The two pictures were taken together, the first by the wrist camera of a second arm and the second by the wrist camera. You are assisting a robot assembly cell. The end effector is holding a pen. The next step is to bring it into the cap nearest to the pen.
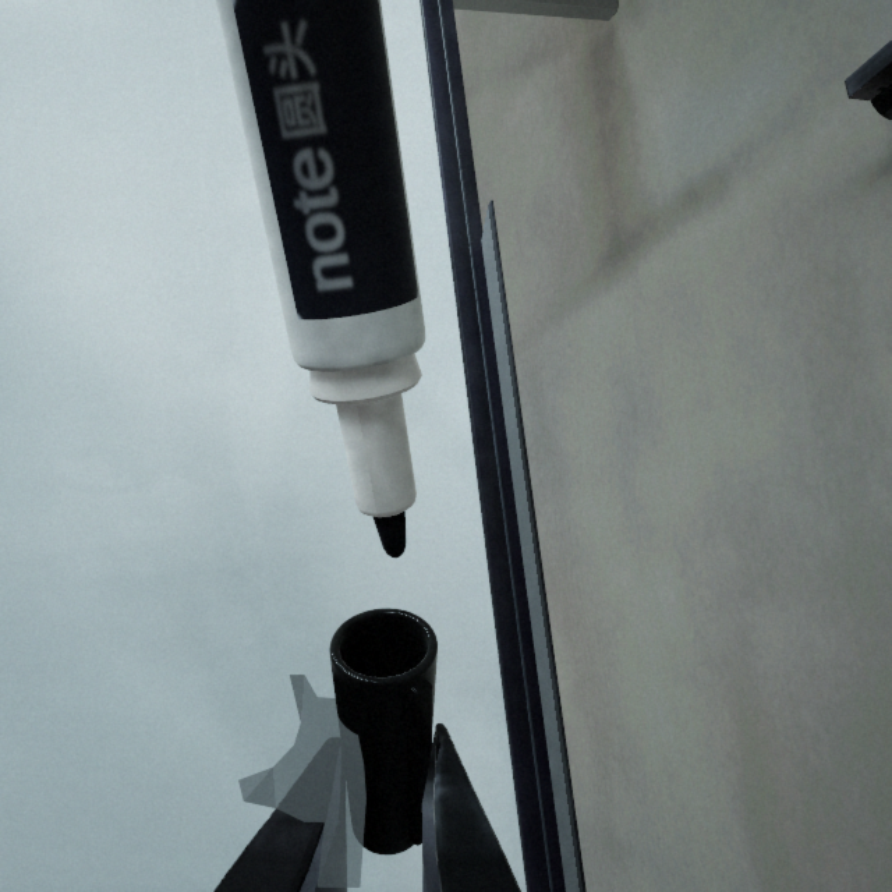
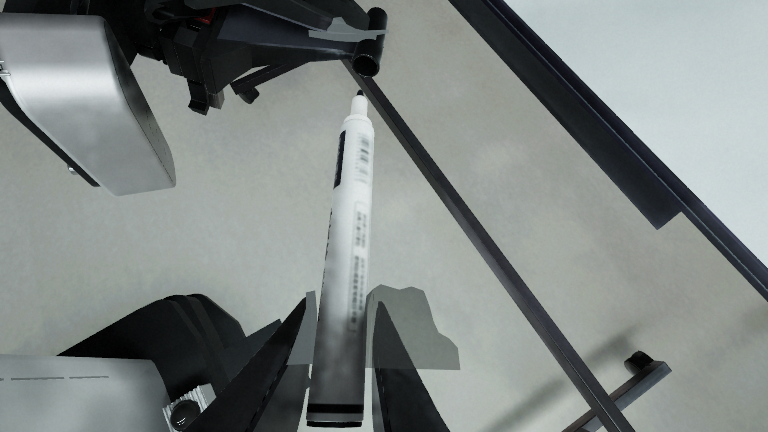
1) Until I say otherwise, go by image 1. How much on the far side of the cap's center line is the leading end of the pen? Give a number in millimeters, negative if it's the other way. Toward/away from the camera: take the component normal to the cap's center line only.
0.5
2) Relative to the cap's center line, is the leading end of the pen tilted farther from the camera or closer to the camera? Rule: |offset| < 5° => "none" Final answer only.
closer
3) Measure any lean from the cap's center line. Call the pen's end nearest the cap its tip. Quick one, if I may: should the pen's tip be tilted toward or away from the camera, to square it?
Away
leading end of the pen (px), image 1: (396, 556)
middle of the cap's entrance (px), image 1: (383, 642)
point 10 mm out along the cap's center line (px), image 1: (382, 582)
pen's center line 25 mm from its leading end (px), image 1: (362, 364)
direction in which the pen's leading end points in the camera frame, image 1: [0.12, 0.92, 0.38]
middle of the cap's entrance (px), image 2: (365, 66)
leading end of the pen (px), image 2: (360, 90)
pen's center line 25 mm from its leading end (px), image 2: (357, 128)
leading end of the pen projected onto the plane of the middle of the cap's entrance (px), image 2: (365, 69)
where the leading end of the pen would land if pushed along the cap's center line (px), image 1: (397, 639)
